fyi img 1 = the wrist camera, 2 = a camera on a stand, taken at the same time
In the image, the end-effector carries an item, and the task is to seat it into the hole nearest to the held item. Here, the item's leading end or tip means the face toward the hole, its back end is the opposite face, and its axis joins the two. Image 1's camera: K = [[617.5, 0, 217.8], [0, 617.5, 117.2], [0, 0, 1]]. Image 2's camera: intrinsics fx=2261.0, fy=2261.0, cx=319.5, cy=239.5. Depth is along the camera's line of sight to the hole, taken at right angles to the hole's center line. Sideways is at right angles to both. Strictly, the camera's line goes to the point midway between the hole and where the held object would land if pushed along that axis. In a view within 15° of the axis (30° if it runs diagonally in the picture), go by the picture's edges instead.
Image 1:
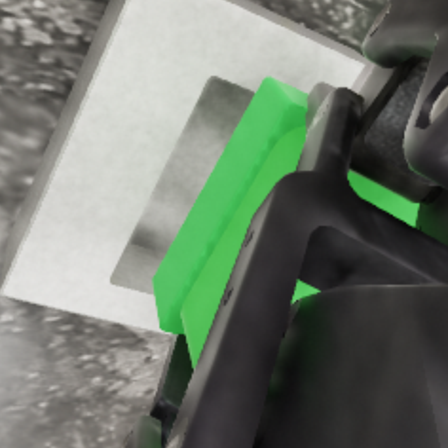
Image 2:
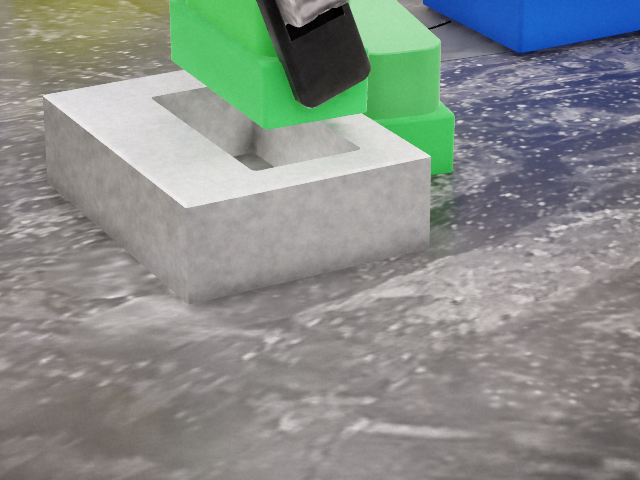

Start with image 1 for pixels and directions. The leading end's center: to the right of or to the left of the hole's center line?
Right
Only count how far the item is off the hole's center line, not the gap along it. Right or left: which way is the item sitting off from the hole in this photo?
right
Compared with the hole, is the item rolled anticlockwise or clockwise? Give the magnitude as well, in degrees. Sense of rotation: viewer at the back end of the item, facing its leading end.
1.6° clockwise
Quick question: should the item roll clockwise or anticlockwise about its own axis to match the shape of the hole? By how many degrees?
1.6° anticlockwise
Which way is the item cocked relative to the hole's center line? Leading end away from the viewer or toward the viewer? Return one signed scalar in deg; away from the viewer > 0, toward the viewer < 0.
-0.6
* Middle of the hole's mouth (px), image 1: (212, 202)
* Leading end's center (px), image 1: (257, 203)
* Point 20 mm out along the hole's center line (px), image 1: (229, 245)
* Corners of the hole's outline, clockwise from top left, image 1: (210, 73), (320, 119), (213, 311), (107, 283)
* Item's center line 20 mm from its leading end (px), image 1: (280, 248)
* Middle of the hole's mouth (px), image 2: (252, 122)
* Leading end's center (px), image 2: (266, 85)
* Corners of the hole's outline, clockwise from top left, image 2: (149, 97), (252, 78), (362, 149), (253, 171)
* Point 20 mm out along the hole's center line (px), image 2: (251, 54)
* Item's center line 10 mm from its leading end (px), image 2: (266, 51)
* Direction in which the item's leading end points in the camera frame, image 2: [-0.01, 0.91, 0.40]
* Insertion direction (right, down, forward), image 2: [0.00, 0.92, 0.40]
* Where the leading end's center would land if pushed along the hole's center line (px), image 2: (266, 109)
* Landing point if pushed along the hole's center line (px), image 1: (250, 189)
